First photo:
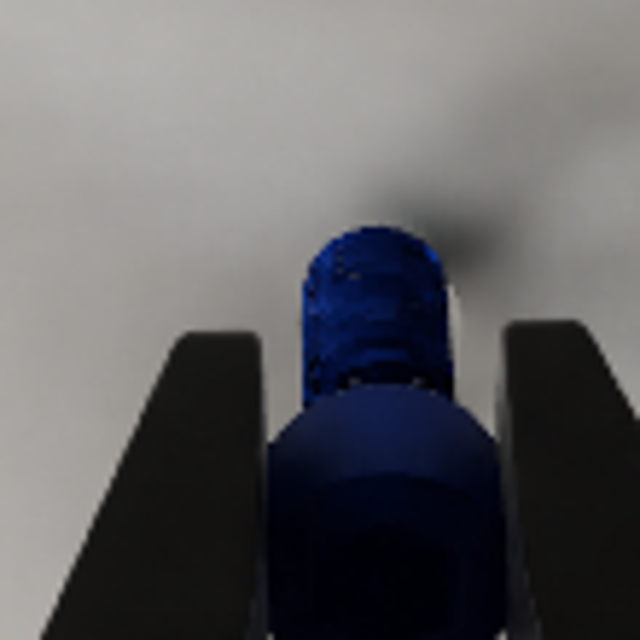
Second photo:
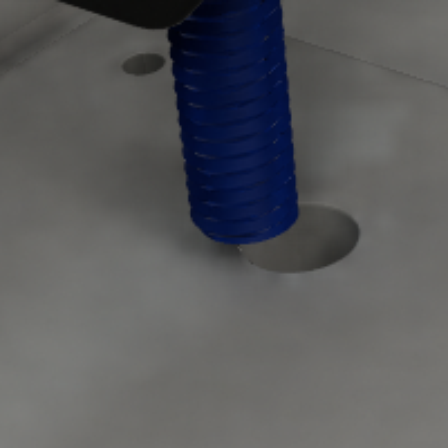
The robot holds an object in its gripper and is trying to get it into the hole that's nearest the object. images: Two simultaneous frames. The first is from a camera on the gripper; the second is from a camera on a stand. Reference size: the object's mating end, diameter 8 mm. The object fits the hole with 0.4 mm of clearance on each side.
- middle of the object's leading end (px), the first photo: [374, 284]
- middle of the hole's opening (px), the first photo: [380, 324]
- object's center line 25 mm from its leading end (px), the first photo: [385, 546]
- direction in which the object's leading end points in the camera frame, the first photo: [-0.01, -0.32, 0.95]
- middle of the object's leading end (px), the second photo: [244, 215]
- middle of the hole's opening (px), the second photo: [298, 236]
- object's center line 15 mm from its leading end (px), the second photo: [224, 25]
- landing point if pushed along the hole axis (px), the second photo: [247, 241]
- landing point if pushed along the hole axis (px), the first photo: [374, 264]
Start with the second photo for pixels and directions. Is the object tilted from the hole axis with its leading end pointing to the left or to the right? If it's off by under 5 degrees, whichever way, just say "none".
none
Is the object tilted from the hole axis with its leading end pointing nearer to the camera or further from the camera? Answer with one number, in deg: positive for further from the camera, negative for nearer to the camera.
0
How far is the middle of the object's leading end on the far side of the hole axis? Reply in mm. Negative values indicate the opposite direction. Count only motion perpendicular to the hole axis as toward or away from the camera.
0.1
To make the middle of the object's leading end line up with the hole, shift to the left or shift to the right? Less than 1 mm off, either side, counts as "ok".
right
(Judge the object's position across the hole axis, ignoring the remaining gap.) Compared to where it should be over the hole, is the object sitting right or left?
left
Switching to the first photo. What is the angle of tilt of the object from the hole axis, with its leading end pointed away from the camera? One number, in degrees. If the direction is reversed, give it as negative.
0
